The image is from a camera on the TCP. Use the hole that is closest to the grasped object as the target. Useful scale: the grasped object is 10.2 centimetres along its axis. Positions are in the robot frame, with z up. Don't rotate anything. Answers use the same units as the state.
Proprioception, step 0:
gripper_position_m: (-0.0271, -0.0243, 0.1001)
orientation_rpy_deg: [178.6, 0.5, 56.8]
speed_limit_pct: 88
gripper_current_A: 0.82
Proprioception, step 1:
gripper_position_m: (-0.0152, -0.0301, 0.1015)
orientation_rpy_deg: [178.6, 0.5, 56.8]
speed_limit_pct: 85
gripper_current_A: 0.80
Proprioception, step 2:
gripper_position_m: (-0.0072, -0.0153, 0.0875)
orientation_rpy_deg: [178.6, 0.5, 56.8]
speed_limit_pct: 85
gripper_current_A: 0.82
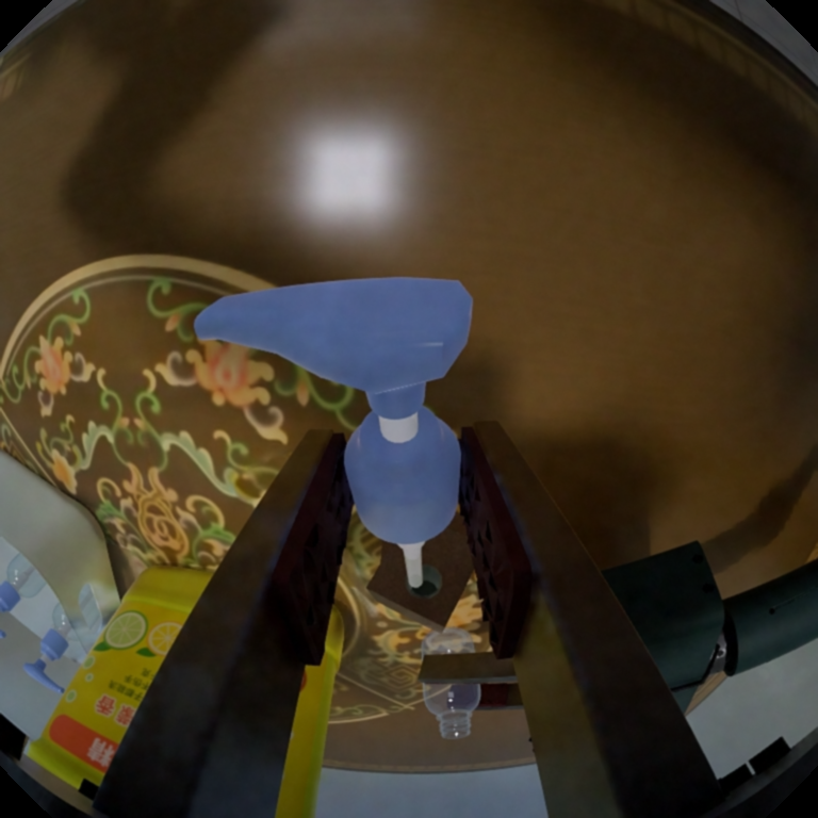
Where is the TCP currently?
(-0.0072, -0.0153, 0.0875)
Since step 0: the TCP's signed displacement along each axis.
(0.0199, 0.0090, -0.0126)
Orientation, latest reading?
[178.6, 0.5, 56.8]
